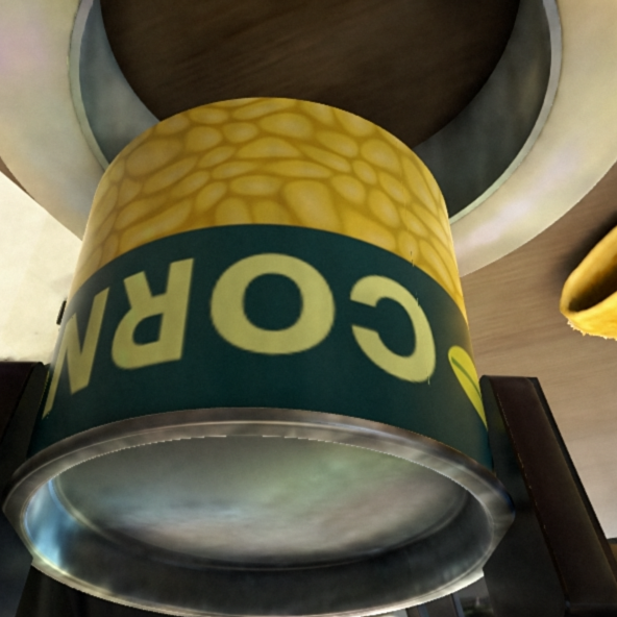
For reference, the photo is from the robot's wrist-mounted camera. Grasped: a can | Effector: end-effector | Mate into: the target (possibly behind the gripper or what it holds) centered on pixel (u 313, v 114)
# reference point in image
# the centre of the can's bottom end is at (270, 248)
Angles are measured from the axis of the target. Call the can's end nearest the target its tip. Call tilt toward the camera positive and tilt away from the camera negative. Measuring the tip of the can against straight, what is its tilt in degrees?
-5°
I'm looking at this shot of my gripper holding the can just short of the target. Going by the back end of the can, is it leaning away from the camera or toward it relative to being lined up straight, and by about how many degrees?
Toward the camera, 5°
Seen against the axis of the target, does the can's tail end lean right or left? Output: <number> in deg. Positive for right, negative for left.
-1
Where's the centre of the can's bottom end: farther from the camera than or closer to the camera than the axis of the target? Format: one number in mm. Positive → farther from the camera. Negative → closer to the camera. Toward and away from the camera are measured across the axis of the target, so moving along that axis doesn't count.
+19.4
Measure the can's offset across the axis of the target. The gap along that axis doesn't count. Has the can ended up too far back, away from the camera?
Yes
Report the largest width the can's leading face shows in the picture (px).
356 px
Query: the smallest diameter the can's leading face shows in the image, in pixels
256 px
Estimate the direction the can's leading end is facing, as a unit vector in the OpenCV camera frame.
[0.01, -0.79, 0.61]
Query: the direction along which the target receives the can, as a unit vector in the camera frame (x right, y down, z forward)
[-0.01, -0.84, 0.55]
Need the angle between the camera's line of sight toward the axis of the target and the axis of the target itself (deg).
40 deg
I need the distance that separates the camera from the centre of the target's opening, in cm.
12.6 cm
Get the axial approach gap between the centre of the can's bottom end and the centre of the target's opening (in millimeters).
12.7 mm
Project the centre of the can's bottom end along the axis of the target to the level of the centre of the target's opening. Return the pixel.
(270, 197)
